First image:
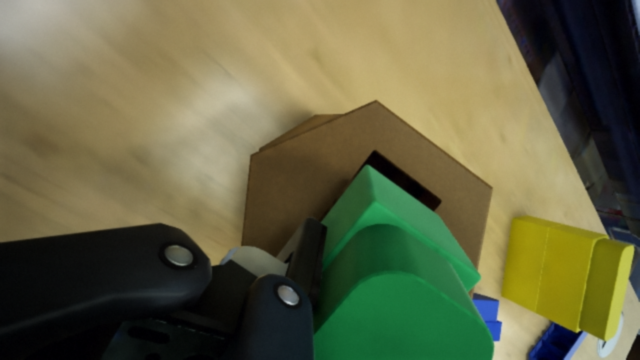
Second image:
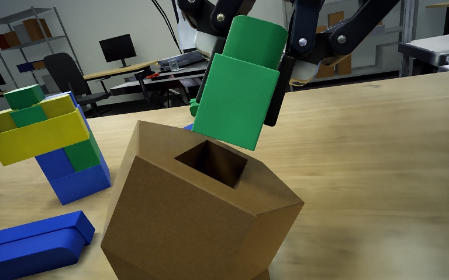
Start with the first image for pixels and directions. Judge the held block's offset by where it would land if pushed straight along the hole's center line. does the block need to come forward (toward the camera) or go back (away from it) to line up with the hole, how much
forward, 3.9 mm

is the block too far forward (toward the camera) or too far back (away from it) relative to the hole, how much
too far back, 3.9 mm

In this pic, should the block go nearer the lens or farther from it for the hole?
Nearer

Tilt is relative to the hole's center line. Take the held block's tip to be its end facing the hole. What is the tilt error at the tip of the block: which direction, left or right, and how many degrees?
Left, 3.4°

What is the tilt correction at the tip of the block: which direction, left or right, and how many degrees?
Right, 3.4°

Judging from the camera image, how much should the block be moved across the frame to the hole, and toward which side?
2.2 mm toward the right

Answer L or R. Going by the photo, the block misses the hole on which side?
L

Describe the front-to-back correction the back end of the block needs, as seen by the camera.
Leaning toward the camera

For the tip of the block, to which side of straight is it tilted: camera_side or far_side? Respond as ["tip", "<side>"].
["tip", "camera_side"]
